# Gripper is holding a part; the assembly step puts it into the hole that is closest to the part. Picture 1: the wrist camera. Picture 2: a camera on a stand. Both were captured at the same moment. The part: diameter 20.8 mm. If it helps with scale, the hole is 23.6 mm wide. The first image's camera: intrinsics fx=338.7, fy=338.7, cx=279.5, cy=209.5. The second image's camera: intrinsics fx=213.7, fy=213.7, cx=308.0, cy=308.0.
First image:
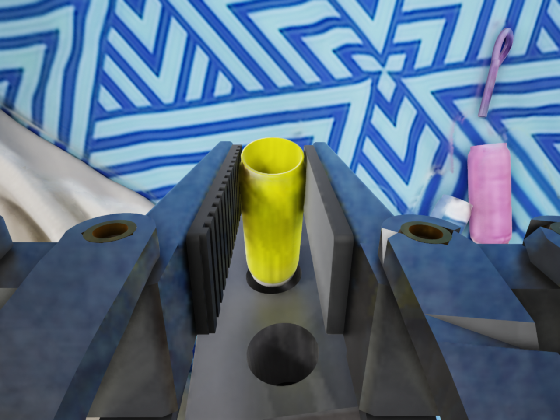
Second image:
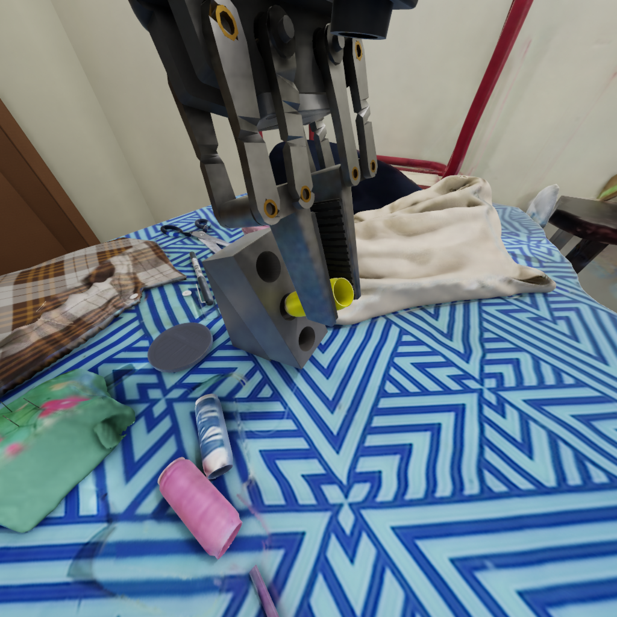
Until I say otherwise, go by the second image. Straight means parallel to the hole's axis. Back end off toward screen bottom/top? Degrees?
Toward screen top, 10°

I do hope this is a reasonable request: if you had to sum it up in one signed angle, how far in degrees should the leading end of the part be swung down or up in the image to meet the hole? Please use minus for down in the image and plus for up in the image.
+10°

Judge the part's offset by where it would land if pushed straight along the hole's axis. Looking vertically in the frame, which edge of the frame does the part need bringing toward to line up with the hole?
The bottom edge

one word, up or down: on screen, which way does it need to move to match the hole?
down

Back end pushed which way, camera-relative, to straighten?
Away from the camera.

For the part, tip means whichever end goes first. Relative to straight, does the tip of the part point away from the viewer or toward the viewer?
away
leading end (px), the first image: (272, 267)
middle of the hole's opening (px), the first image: (273, 273)
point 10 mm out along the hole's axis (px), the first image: (271, 255)
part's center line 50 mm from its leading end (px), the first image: (272, 174)
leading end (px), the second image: (293, 305)
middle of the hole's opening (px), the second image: (290, 306)
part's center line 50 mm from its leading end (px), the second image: (335, 294)
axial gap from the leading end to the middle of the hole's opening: 5 mm
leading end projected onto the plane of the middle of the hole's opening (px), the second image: (289, 304)
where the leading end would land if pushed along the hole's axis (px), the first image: (273, 277)

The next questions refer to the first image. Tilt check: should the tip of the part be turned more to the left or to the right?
right

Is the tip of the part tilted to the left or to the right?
The tip is tilted to the left.

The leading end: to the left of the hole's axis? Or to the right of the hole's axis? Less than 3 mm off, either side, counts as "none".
none
